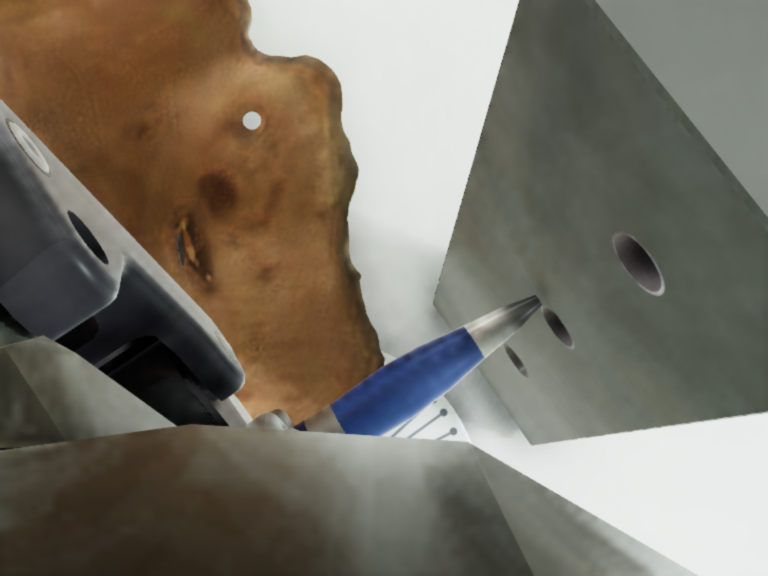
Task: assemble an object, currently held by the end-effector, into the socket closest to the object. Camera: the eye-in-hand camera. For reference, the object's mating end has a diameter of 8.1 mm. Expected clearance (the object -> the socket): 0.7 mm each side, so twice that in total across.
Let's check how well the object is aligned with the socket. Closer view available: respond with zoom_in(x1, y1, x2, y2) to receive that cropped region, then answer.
zoom_in(420, 220, 610, 410)
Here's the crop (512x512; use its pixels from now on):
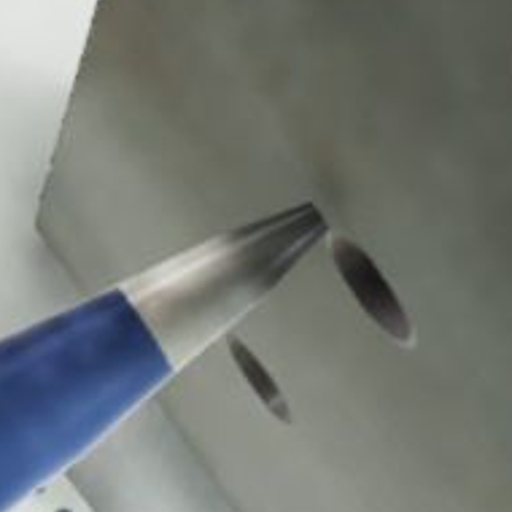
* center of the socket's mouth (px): [370, 289]
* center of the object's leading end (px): [319, 215]
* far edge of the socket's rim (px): [356, 297]
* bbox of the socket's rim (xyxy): [331, 236, 410, 342]
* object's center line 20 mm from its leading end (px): [87, 367]
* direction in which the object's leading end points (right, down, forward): [0.84, -0.55, -0.01]
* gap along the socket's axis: 1.4 mm
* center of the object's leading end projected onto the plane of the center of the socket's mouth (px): [334, 205]
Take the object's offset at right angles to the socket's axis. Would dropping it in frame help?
Yes
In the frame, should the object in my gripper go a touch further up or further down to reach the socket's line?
down
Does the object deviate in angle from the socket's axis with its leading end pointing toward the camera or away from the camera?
toward
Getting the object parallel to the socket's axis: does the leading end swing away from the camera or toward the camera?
away
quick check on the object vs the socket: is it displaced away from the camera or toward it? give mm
toward the camera, 5.5 mm
